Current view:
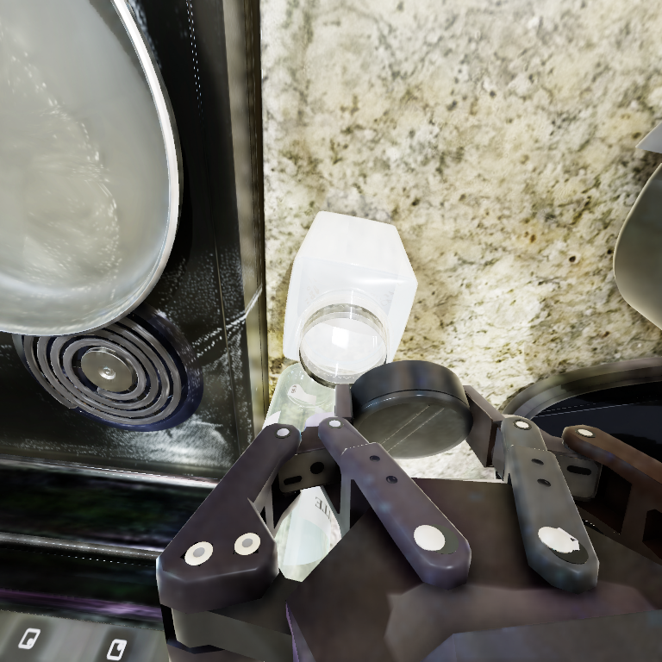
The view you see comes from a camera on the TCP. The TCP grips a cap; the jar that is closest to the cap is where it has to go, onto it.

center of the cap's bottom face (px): [404, 396]
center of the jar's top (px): [342, 356]
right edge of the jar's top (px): [390, 354]
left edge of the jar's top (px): [296, 358]
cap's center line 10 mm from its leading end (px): [407, 414]
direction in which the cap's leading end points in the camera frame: [0.02, -0.69, 0.73]
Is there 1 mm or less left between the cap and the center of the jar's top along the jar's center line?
no
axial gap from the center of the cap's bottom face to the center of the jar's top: 16.6 mm
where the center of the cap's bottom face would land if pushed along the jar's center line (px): [400, 375]
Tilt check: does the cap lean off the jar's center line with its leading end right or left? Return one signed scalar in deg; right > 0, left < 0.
-1
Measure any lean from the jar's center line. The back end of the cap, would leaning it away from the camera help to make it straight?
No
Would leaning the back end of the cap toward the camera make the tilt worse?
No
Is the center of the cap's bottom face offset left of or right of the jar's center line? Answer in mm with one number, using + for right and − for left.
29.6
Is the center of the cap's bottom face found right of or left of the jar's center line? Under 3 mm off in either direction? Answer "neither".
right
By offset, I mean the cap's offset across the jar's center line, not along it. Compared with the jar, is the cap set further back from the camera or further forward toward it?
Further back
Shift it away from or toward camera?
Toward
